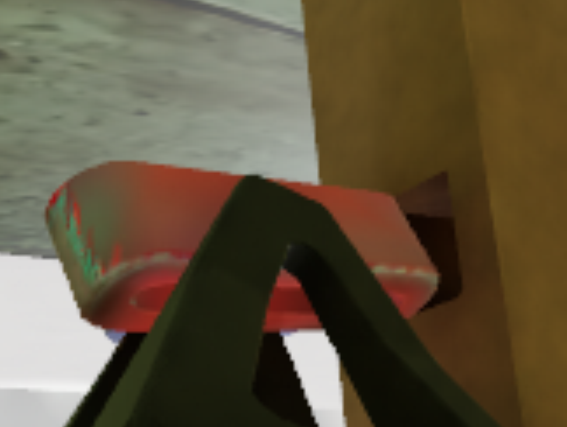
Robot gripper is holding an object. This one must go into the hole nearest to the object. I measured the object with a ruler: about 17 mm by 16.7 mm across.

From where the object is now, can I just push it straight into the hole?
No. Tilt the object's back end 9° further from the camera, pivoting on its leading end. Turn it 24° clockwise, as seen from its back end. Shift the object 2.8 mm toward the top of the picture. Then slide it straight in.
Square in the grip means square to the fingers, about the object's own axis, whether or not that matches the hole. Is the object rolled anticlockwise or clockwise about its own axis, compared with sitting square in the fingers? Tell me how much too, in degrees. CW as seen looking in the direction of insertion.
anticlockwise, 1°
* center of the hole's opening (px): (414, 249)
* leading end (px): (406, 265)
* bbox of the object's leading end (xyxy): [369, 210, 446, 322]
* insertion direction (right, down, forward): [0.80, 0.09, 0.59]
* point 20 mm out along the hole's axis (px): (317, 241)
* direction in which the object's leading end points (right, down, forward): [0.70, 0.08, 0.71]
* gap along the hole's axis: 1.5 mm
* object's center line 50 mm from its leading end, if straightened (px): (138, 245)
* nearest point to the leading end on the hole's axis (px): (407, 249)
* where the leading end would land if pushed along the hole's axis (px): (413, 266)
